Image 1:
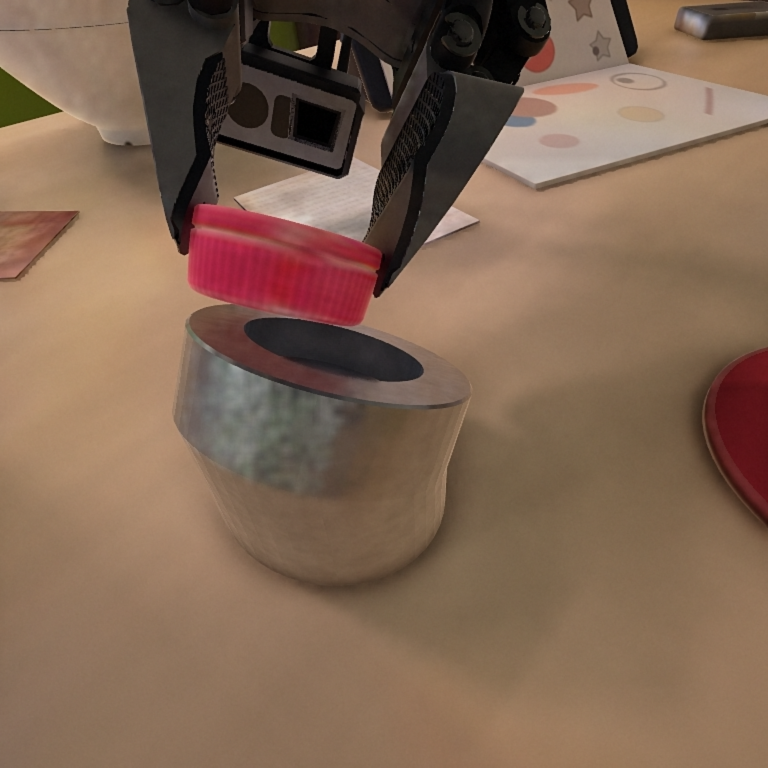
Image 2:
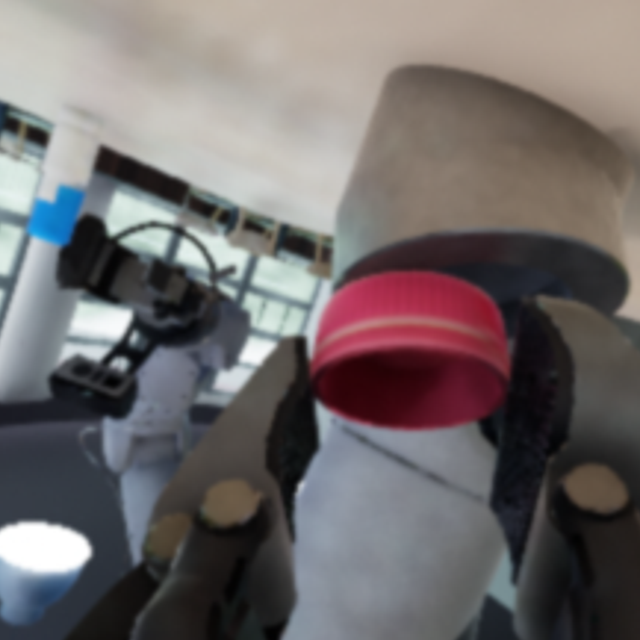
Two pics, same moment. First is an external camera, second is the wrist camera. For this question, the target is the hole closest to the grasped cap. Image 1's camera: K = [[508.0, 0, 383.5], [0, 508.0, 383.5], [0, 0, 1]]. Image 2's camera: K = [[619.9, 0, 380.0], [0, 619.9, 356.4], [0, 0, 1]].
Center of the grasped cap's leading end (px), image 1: (277, 308)
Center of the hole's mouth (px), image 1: (336, 346)
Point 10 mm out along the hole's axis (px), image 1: (346, 304)
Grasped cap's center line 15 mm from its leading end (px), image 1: (290, 242)
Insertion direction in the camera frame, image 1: [-0.26, 0.92, 0.30]
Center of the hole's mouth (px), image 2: (475, 308)
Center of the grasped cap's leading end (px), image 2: (410, 320)
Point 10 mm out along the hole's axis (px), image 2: (477, 349)
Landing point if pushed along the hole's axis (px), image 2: (410, 301)
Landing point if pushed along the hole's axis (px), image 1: (273, 328)
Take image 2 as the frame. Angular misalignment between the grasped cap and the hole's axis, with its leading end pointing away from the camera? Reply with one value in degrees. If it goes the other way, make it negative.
8.2
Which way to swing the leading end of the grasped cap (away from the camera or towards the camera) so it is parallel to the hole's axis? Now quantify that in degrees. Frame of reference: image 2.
Towards, 8.2 degrees
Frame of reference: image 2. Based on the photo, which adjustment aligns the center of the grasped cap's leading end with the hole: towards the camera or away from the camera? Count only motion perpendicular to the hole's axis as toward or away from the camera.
Away
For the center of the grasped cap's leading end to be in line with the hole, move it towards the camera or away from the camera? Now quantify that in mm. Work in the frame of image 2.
Away, 4.6 mm
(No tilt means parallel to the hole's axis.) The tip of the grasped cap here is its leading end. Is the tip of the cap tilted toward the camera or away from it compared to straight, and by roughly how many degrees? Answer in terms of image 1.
Toward the camera, 8.2°
